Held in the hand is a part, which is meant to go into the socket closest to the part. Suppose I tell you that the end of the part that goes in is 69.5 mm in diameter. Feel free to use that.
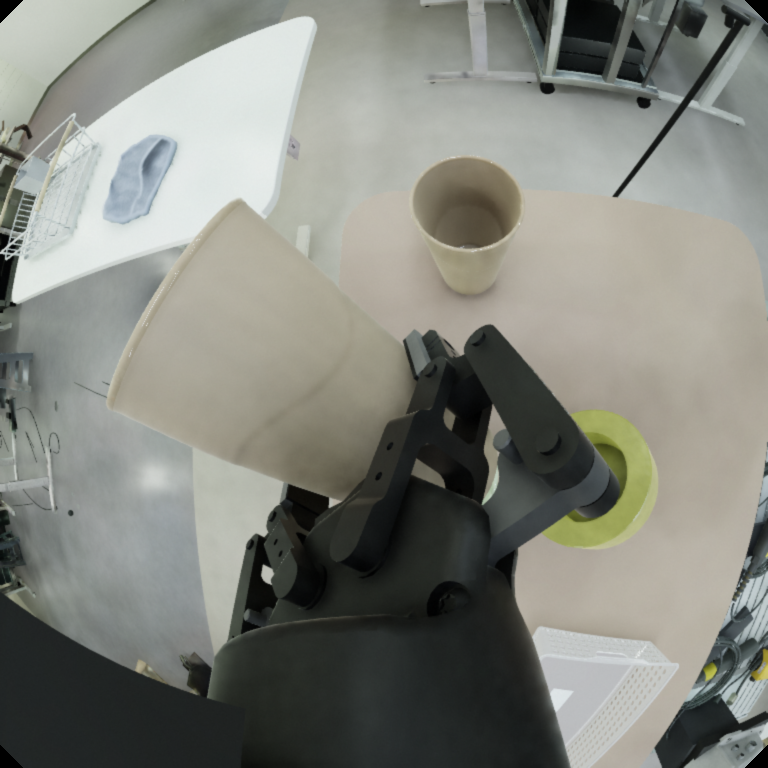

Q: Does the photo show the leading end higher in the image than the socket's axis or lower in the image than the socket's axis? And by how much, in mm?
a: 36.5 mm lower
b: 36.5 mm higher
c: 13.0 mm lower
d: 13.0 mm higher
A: a
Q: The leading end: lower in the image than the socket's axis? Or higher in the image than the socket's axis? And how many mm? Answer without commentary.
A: lower, 36.5 mm
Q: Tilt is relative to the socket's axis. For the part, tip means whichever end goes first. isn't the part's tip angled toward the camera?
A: yes
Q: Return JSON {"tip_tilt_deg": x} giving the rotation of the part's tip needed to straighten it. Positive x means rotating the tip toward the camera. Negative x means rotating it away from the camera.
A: {"tip_tilt_deg": -3}
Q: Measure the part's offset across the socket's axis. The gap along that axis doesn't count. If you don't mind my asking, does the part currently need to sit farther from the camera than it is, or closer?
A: closer
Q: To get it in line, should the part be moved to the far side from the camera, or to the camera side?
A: To the camera side, 19.4 mm.
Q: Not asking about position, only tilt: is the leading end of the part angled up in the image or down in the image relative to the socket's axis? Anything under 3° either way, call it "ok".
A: down
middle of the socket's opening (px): [583, 476]
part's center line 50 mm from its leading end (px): [383, 433]
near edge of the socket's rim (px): [622, 493]
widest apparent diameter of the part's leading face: 117 px
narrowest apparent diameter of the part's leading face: 85 px
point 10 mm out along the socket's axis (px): [580, 473]
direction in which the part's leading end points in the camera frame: [0.70, 0.49, 0.51]
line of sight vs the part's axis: 43°
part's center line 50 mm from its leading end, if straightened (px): [381, 443]
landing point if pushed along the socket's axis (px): [545, 506]
